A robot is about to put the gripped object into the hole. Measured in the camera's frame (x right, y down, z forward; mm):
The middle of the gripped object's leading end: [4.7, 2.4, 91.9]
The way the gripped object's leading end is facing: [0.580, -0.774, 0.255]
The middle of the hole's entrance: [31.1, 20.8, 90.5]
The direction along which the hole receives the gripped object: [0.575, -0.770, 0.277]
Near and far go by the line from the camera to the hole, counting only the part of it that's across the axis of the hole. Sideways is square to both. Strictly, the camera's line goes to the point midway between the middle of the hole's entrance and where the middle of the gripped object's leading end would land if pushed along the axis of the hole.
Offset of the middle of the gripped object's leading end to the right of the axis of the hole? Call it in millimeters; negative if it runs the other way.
-32

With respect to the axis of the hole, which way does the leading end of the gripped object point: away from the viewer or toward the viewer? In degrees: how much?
1 deg toward

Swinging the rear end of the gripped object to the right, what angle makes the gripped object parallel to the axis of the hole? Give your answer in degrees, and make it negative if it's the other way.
0

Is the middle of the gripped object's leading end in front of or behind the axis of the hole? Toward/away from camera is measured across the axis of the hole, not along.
In front
